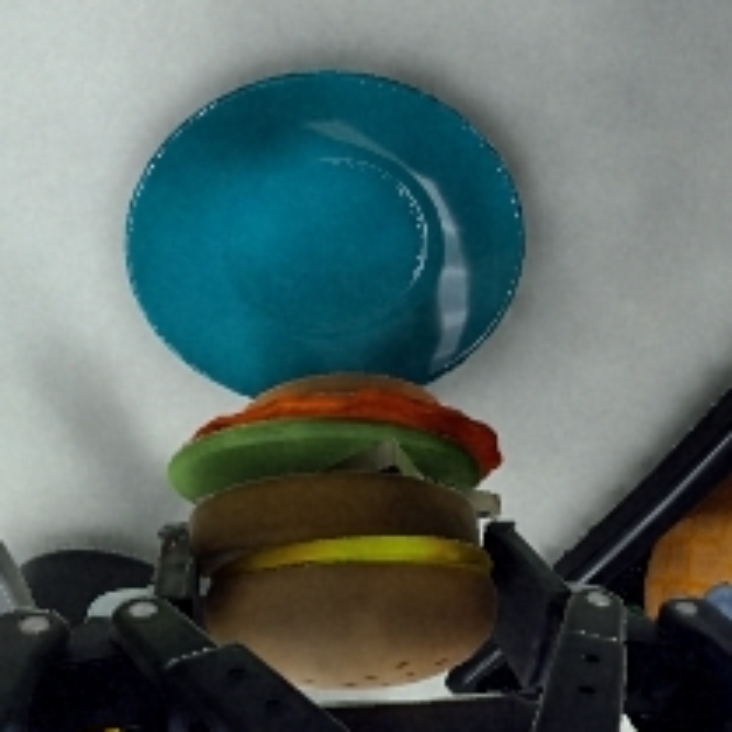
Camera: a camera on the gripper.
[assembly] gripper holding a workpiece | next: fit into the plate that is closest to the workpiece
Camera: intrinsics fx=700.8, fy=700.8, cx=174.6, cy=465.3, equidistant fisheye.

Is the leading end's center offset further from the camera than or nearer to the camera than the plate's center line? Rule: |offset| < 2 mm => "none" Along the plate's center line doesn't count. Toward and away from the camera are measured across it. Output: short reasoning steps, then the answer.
Leading end at [341, 414], plate at [326, 267]
Gap along the axis ≈ 21.7 mm
Pushed straight in, it lands at [336, 357]
Its miss has a component of 90.4 px further from the camera
Scale that way ≈ 3.06 px/mm
Offset = 90.4 / 3.06 = 29.5 mm
Answer: Further
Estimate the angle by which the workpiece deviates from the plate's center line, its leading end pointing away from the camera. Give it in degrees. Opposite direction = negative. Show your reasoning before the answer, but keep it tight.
If it were straight, the workpiece would be seen about 46° from end-on
It's seen about 66° from end-on
Its tail end leans 66 - 46 = 20° further from the camera, so its leading end points nearer to the camera
Answer: -20
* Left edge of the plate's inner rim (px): [139, 286]
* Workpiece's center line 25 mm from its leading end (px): [345, 511]
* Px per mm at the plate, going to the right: 4.1
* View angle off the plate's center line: 34 degrees
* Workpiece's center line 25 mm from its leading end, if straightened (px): [345, 494]
